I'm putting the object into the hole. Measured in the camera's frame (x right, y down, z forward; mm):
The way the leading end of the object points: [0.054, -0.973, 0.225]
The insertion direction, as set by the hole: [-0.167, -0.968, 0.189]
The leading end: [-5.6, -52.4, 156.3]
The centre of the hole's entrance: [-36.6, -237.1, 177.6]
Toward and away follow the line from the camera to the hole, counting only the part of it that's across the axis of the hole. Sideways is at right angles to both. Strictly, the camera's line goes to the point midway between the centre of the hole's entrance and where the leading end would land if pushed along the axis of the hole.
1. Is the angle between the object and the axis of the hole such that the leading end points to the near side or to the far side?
far side

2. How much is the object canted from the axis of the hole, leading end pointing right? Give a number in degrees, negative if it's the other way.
+13

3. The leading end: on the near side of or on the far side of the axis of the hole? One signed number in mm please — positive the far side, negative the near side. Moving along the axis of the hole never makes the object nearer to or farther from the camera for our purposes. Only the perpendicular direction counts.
+14.5
